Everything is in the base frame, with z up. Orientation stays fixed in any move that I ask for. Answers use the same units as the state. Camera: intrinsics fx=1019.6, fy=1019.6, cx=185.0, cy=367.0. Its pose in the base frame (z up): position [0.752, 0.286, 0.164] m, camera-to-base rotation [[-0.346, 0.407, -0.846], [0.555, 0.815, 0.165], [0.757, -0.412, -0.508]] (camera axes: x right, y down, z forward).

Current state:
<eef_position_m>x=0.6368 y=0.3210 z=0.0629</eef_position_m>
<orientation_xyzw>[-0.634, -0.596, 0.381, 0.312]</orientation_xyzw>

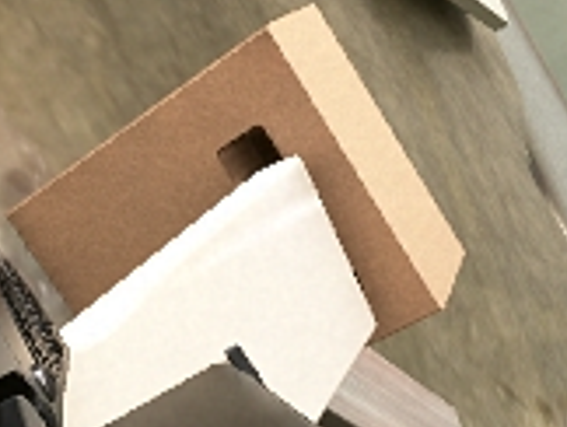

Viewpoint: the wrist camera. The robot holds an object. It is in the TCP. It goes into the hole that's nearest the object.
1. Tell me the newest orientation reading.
[-0.634, -0.596, 0.381, 0.312]
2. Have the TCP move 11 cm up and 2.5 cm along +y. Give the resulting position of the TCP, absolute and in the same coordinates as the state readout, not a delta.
x=0.6368 y=0.3460 z=0.1729
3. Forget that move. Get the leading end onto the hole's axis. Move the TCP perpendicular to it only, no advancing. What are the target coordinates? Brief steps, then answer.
Now at x=0.6368 y=0.3210 z=0.0629
Move by x=0.0000 y=-0.0093 z=-0.0031
x: 0.6368 + 0.0000 = 0.6368
y: 0.3210 - 0.0093 = 0.3117
z: 0.0629 - 0.0031 = 0.0598
=> x=0.6368 y=0.3117 z=0.0598
